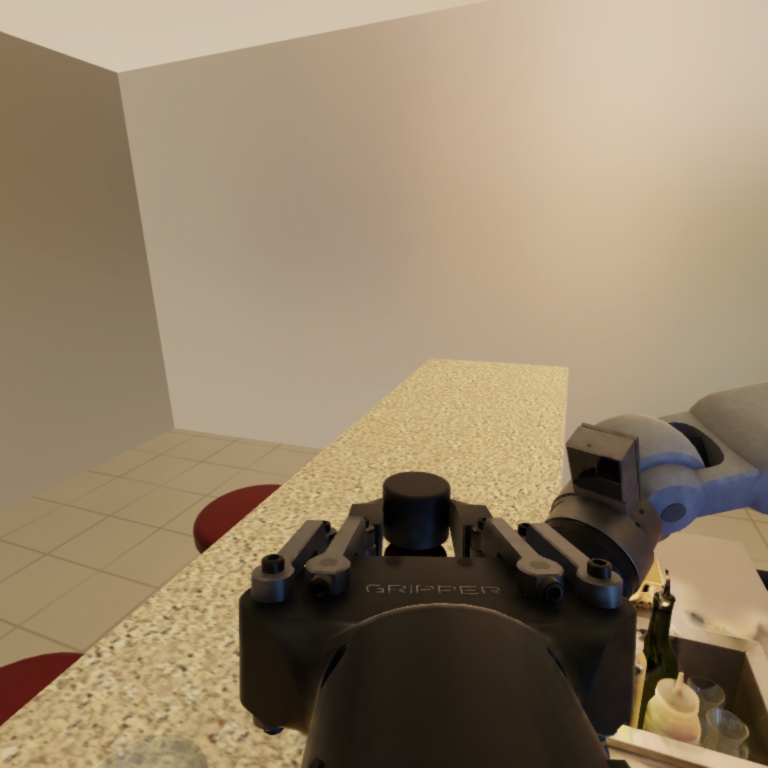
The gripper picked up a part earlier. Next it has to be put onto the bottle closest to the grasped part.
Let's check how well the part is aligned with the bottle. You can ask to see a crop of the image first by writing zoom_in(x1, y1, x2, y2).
zoom_in(330, 450, 500, 620)
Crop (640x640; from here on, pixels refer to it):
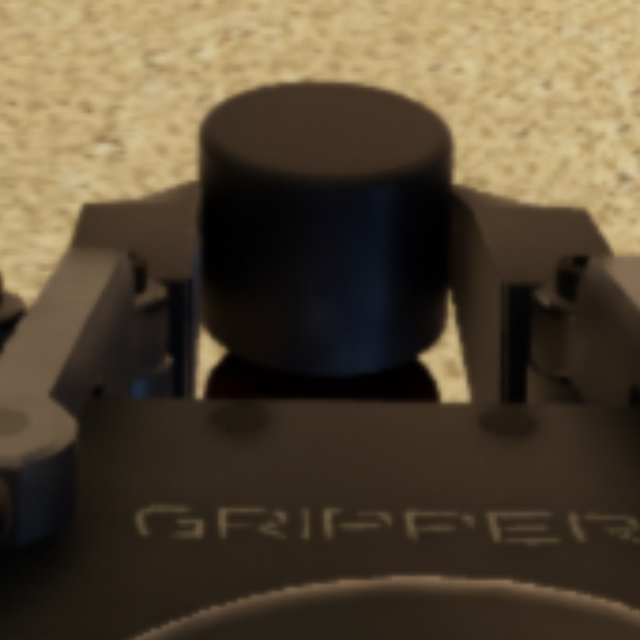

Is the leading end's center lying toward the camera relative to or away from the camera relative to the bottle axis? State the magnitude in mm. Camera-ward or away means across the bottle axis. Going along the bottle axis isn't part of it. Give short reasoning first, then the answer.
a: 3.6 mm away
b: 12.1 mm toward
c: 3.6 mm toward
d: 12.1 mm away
Leading end at (321, 307), bottle at (321, 390)
Gap along the axis ≈ 3.0 mm
Pushed straight on, it lands at (321, 329)
Its miss has a component of 61.0 px away from the camera
Scale that way ≈ 5.04 px/mm
Offset = 61.0 / 5.04 = 12.1 mm
Final answer: d

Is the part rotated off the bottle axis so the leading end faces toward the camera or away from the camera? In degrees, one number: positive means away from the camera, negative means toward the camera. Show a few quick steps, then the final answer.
If it were straight, the part would be seen about 56° from end-on
It's seen about 61° from end-on
Its back end leans 61 - 56 = 5° away from the camera, so its leading end points toward the camera
Final answer: -5

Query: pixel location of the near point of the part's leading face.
(322, 375)

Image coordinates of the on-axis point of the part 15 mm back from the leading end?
(324, 194)

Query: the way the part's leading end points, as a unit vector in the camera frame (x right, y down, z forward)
[-0.01, 0.98, 0.20]

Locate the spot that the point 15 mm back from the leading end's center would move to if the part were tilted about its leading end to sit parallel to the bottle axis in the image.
(320, 200)

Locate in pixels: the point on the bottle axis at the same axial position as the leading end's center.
(321, 368)

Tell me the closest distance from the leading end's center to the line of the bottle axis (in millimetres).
12.1
